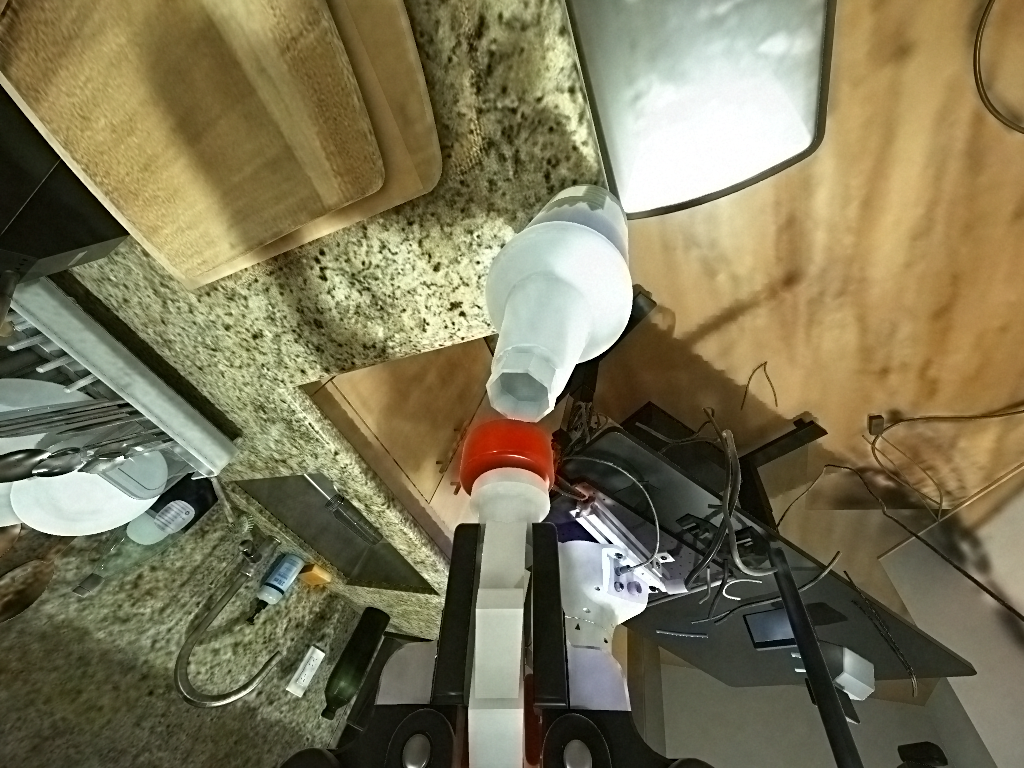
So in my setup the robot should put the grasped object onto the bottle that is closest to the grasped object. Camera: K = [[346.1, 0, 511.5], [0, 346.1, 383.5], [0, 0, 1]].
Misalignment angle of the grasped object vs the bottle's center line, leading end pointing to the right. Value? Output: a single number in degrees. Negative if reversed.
-13

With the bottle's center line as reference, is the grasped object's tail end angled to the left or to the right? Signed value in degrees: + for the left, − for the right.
-13

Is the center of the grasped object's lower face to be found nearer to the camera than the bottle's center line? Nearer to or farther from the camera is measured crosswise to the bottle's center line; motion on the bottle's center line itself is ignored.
No

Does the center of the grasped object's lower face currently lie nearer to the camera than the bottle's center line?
No

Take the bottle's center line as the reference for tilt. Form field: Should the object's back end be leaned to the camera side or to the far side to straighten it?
The back end should be leaned 4° to the far side.

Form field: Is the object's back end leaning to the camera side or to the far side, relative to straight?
The back end leans 4° to the camera side.

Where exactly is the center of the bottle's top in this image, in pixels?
(519, 397)

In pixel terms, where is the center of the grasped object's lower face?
(507, 451)

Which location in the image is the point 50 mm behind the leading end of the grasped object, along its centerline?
(503, 596)

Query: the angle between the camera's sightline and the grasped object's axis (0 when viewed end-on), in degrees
48 degrees

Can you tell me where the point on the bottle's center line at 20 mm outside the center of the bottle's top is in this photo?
(505, 433)

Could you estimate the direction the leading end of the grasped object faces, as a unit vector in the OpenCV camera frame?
[0.01, -0.60, 0.80]

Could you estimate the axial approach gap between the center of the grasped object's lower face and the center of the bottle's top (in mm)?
15.6 mm

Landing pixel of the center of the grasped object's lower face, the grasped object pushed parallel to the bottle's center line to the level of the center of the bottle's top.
(517, 423)
